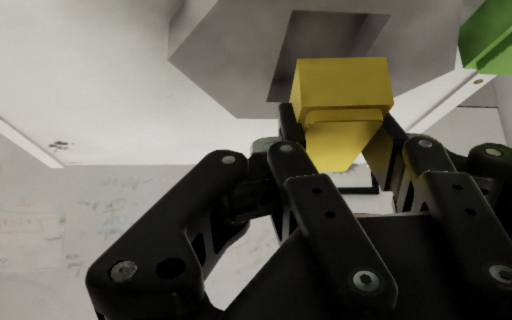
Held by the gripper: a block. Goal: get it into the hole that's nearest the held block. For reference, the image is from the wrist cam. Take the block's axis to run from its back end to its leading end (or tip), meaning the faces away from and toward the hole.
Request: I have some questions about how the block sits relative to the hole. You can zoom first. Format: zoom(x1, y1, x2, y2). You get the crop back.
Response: zoom(240, 0, 450, 210)
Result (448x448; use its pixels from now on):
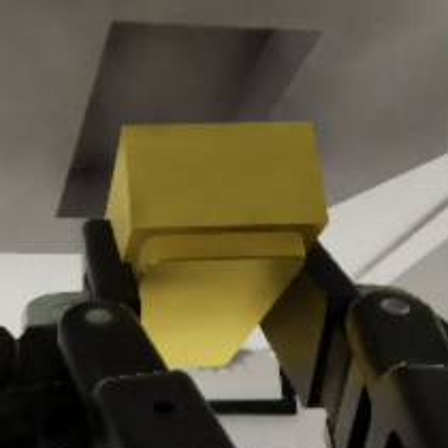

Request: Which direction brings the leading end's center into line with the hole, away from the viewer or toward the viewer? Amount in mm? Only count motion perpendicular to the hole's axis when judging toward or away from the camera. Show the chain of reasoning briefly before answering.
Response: Leading end at (182, 214), hole at (165, 141)
Gap along the axis ≈ 14.3 mm
Pushed straight in, it lands at (176, 154)
Its miss has a component of 14.0 px away from the viewer
Scale that way ≈ 2.57 px/mm
Offset = 14.0 / 2.57 = 5.4 mm
Final answer: Toward, 5.4 mm

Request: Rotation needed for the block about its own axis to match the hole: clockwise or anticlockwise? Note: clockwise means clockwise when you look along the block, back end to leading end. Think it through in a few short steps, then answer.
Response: Across its leading end, its midline runs from (105, 216) to (259, 212)
Matched to the hole, that would run from (106, 213) to (257, 216)
So it's rolled about 6° anticlockwise
Final answer: Clockwise

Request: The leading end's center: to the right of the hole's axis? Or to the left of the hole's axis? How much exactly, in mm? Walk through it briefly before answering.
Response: Leading end at (182, 214), hole at (165, 141)
Gap along the axis ≈ 14.3 mm
Pushed straight in, it lands at (176, 154)
Its miss has a component of 9.9 px to the right
Scale that way ≈ 4.89 px/mm
Offset = 9.9 / 4.89 = 2.0 mm
Final answer: Right, 2.0 mm

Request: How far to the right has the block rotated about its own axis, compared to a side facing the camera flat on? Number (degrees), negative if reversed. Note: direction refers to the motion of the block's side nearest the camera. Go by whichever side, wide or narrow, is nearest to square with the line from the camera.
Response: 13
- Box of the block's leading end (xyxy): [92, 120, 312, 280]
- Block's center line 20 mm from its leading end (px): (192, 305)
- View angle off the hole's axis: 58°
